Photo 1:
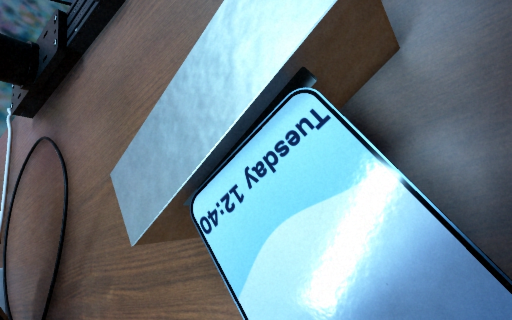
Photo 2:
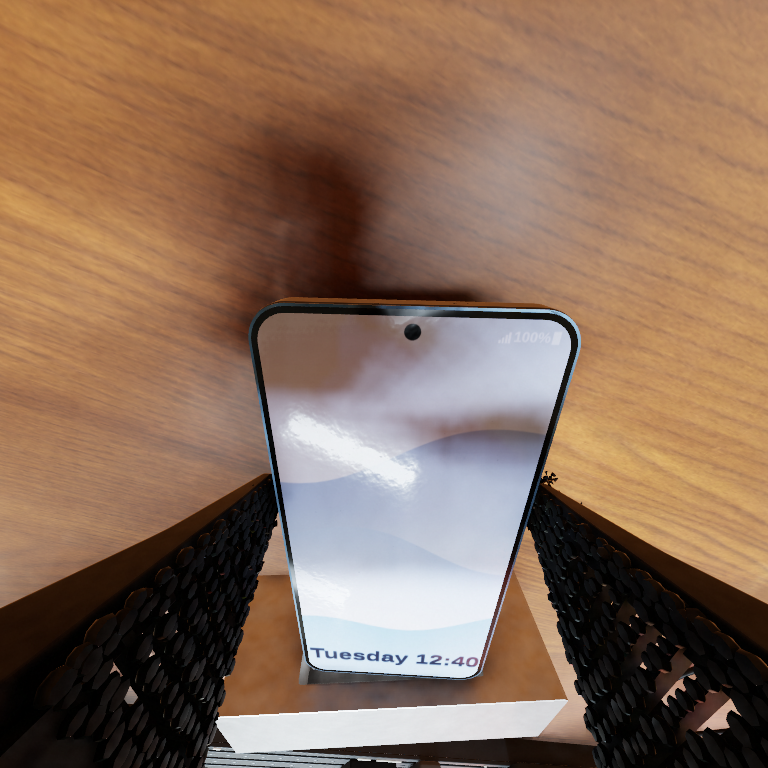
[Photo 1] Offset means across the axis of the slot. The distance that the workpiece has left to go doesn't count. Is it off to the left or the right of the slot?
left
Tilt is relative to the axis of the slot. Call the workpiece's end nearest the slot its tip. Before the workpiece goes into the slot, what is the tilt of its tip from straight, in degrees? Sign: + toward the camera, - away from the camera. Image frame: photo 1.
+3.4°
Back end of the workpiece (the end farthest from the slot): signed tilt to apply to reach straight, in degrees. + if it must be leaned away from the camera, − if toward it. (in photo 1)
-3.4°
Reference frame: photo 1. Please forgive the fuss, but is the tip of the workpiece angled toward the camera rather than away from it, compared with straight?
Yes
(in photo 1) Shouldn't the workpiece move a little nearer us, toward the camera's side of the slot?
No
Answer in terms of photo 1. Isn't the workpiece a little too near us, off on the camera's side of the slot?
Yes
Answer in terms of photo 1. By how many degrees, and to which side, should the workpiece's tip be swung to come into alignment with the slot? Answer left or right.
1.8 degrees, right
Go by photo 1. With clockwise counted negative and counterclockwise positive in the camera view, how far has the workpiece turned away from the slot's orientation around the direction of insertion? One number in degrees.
-4.7°
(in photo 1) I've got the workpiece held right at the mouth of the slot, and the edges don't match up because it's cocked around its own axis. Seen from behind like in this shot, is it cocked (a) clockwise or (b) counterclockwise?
a
